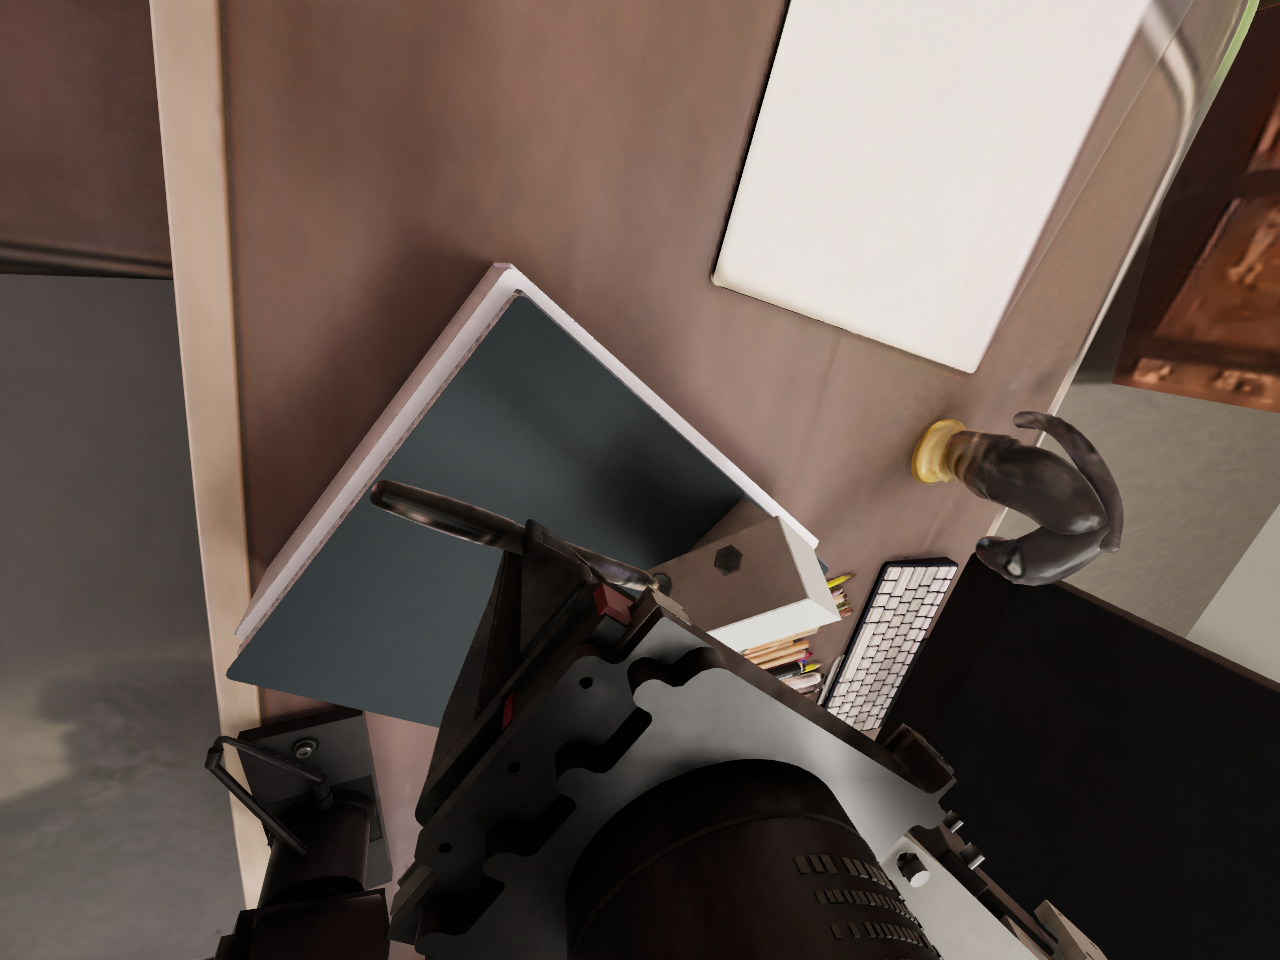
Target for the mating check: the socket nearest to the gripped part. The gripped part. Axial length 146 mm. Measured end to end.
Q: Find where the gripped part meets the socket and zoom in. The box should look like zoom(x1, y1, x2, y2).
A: zoom(610, 540, 710, 640)
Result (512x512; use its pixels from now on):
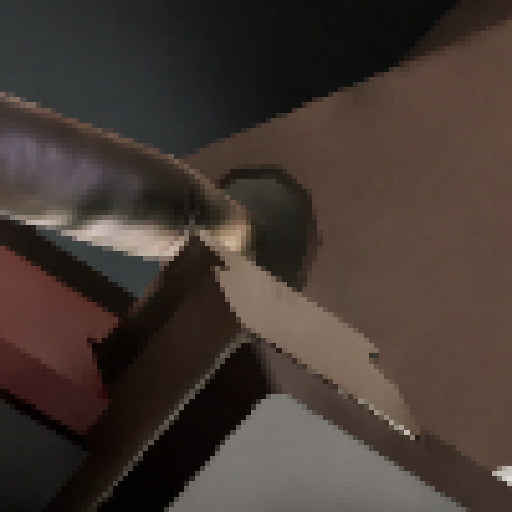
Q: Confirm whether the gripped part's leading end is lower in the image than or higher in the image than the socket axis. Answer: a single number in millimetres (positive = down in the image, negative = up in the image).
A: -0.6
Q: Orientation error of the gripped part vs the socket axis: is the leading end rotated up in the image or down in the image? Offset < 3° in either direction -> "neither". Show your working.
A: Leading end at (250, 237)
30 mm back along its center line: (75, 178)
If it were straight, that would be at (74, 170)
The difference has a component of 7.4 px down in the image
At about 11.41 px/mm, that's 7.4 / 11.41 = 0.6 mm
Its rear end leans asin(0.6 / 30) = 1° that way, so its leading end points up in the image
=> neither
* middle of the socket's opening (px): (249, 244)
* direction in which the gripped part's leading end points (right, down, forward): [0.55, 0.35, 0.76]
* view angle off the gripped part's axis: 33°
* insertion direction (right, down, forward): [0.55, 0.37, 0.74]
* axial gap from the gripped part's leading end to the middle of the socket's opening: 2.8 mm
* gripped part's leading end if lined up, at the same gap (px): (234, 238)
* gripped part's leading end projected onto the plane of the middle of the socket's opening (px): (265, 243)
